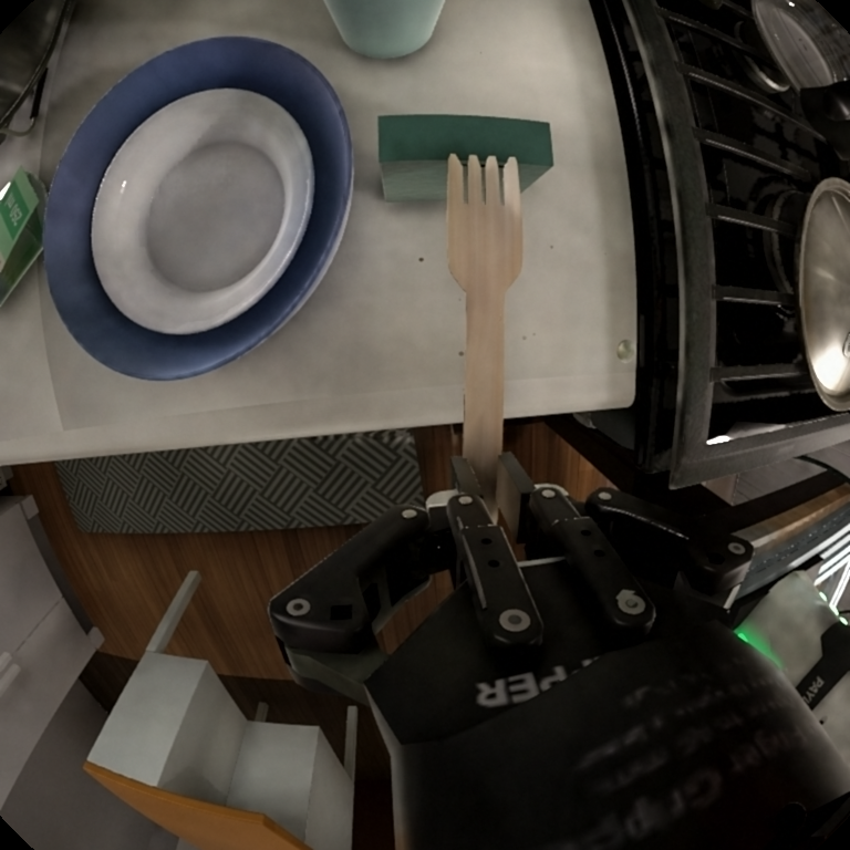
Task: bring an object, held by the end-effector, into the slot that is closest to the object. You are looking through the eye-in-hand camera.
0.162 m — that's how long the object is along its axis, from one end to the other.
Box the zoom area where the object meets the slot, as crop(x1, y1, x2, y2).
crop(330, 40, 650, 360)
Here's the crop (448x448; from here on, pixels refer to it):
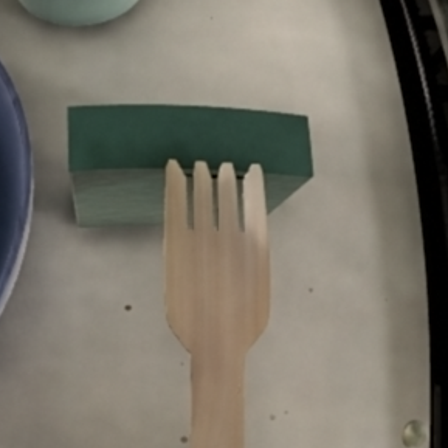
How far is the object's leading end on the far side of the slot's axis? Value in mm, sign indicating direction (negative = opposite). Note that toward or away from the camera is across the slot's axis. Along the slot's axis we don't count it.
-17.1
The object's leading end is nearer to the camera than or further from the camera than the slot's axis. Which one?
Nearer
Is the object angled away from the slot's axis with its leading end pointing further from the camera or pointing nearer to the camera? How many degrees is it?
Nearer, 3.9 degrees
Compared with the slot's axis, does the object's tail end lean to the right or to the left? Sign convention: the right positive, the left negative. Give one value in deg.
-1.3
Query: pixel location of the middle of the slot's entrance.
[213, 176]
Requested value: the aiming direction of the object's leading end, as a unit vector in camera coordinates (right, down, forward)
[-0.02, -0.93, -0.37]
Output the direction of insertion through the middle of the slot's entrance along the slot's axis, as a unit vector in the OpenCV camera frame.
[-0.04, -0.95, -0.30]
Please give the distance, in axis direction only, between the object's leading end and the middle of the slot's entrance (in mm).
1.8 mm
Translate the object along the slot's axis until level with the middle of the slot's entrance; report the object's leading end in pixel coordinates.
[213, 156]
